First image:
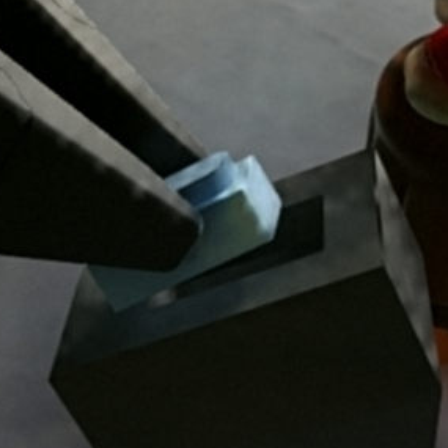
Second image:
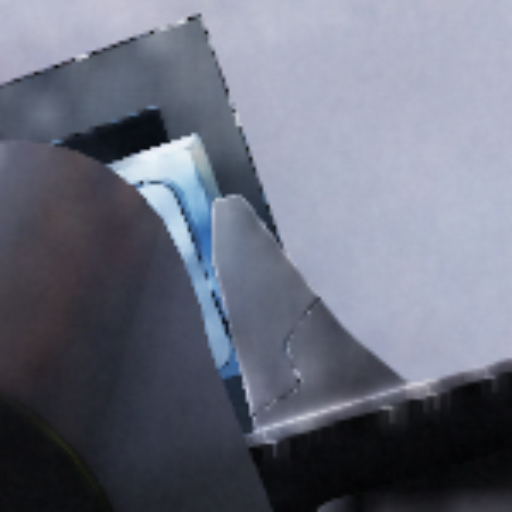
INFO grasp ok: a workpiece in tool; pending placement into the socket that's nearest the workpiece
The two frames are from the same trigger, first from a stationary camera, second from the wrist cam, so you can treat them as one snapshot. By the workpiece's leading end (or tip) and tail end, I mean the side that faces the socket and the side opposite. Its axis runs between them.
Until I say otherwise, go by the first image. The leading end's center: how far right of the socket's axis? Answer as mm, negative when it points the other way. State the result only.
-6.2
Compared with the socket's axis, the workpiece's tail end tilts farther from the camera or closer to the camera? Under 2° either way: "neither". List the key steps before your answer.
If it were straight, the workpiece would be seen about 61° from end-on
It's seen about 72° from end-on
Its tail end leans 72 - 61 = 11° farther from the camera, so its leading end points closer to the camera
Answer: Farther
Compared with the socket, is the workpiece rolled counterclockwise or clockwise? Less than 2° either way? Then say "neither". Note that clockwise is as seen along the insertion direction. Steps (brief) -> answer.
Across its leading end, its midline runs from (124,292) to (278,219)
Matched to the socket, that would run from (124,292) to (278,219)
So it's rolled about 0°
Answer: neither
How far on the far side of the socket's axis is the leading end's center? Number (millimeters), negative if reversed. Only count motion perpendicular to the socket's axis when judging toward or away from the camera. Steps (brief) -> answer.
Leading end at (199,256), socket at (236,250)
Gap along the axis ≈ 4.9 mm
Pushed straight in, it lands at (211,277)
Its miss has a component of 11.2 px closer to the camera
Scale that way ≈ 2.8 px/mm
Offset = 11.2 / 2.8 = 4.0 mm
Answer: -4.0
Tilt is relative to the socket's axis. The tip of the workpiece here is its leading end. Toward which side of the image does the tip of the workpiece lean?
Right
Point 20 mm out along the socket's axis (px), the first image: (189,161)
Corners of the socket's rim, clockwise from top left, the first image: (158,251), (323,193), (324,250), (146,310)
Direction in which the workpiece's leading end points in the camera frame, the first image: [0.50, 0.83, 0.24]
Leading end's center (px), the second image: (183,257)
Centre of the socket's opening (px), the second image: (136,238)
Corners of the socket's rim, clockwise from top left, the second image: (35,147), (156,104), (236,328), (115,370)
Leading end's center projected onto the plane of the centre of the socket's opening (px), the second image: (185,254)
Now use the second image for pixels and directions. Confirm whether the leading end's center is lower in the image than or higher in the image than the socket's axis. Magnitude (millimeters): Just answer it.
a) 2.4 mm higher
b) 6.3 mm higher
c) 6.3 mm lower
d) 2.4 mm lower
d
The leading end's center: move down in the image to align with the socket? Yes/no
No
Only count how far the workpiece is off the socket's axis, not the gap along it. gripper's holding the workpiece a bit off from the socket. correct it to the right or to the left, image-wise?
to the left
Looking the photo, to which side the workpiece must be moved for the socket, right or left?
Left
